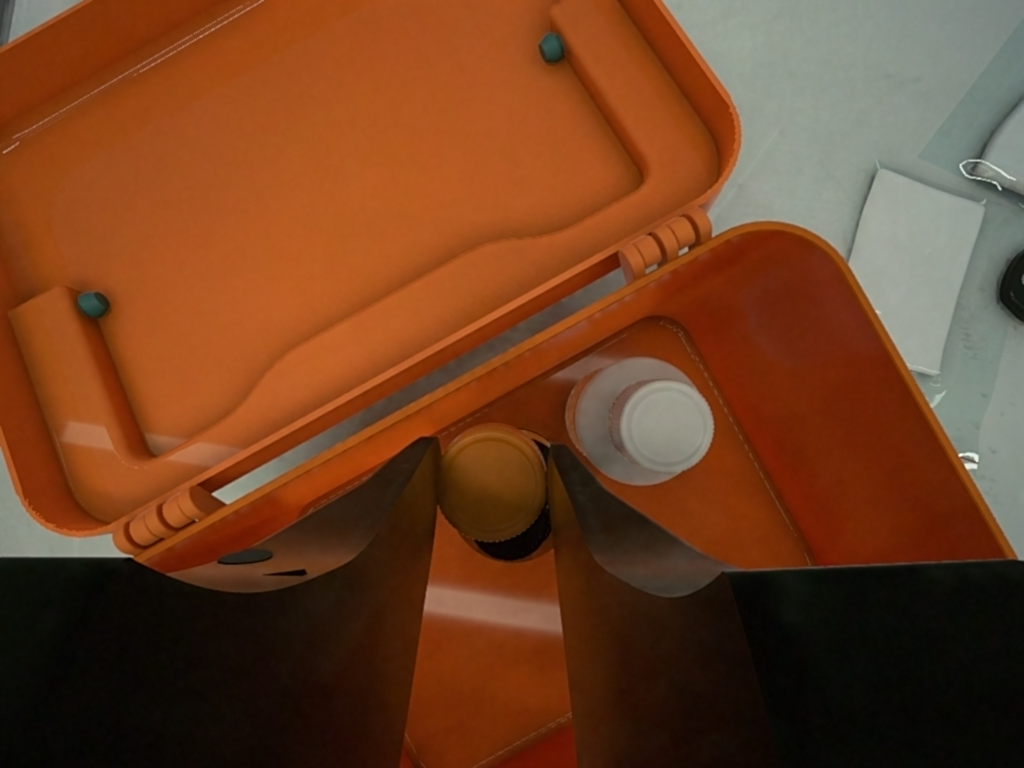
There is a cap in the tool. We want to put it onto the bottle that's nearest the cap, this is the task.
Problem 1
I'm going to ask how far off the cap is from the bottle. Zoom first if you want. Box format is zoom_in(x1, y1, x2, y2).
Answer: zoom_in(360, 350, 620, 610)
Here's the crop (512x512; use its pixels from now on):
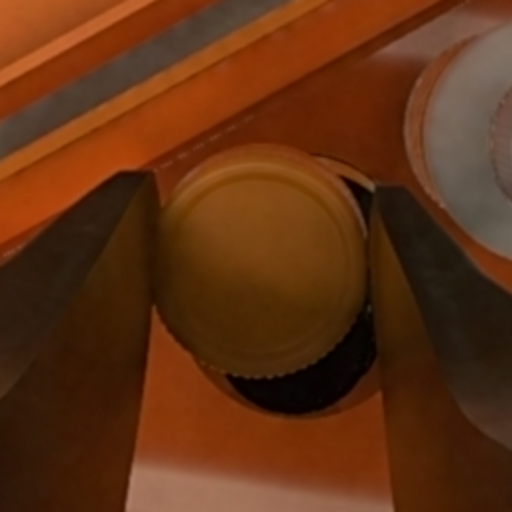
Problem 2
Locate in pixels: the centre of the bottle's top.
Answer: x=293, y=335
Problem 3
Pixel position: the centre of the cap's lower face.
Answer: x=262, y=247
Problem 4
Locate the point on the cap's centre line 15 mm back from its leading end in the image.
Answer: x=257, y=265
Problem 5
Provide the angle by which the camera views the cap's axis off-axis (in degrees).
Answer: 9 degrees
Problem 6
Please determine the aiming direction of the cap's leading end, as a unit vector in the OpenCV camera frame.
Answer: [0.01, 0.01, 1.00]
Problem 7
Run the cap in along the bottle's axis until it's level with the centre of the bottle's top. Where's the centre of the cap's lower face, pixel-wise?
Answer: x=266, y=237
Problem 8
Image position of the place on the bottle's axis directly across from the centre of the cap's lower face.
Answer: x=290, y=352
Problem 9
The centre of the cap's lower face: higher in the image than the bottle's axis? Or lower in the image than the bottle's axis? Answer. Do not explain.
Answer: Higher
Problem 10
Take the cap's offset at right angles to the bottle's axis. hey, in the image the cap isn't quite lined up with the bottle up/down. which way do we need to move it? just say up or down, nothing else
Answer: down
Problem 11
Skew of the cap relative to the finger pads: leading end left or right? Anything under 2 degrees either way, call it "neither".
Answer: neither
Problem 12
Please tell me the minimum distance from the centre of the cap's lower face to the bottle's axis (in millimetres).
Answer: 15 mm
